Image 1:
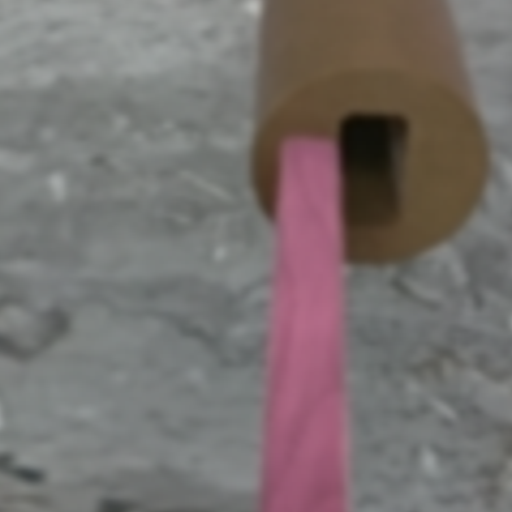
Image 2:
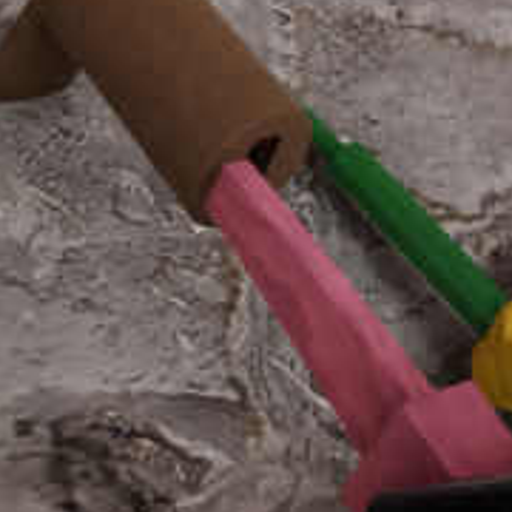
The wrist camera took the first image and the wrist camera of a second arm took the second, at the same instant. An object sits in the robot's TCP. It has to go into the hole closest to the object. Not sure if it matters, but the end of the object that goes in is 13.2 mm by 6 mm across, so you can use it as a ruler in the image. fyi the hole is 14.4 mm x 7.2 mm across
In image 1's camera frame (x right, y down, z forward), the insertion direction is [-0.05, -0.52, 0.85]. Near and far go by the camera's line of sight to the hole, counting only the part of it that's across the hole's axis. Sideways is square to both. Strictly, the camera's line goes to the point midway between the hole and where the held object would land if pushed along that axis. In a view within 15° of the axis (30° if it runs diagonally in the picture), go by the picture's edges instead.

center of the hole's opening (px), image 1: [371, 172]
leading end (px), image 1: [308, 175]
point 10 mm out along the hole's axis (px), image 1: [376, 225]
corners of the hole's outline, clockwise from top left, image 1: [340, 112], [410, 114], [400, 227], [334, 226]
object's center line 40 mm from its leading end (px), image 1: [301, 440]
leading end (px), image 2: [224, 181]
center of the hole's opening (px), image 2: [253, 170]
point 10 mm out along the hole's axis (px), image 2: [282, 209]
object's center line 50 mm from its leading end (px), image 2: [374, 390]
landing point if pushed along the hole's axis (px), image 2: [223, 179]
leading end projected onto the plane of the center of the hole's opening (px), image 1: [308, 173]
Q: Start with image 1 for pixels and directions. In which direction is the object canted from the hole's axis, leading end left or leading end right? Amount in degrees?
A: right, 1.4°
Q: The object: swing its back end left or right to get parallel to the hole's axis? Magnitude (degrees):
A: right, 1.4°
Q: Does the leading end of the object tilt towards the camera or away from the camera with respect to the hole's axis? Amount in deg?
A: away, 1.0°
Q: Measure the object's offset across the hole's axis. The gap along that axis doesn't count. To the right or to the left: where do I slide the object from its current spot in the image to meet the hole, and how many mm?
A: To the right, 6.7 mm
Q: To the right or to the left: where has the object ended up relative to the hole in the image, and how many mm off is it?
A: To the left, 6.7 mm
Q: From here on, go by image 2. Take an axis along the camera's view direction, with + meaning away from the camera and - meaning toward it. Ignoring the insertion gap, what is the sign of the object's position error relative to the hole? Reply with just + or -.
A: -
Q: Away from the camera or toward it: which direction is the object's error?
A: Toward the camera.
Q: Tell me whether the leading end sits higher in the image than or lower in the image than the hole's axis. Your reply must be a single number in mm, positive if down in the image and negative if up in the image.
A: 4.7
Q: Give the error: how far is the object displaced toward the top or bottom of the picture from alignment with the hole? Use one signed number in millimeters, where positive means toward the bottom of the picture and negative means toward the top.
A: +4.7 mm
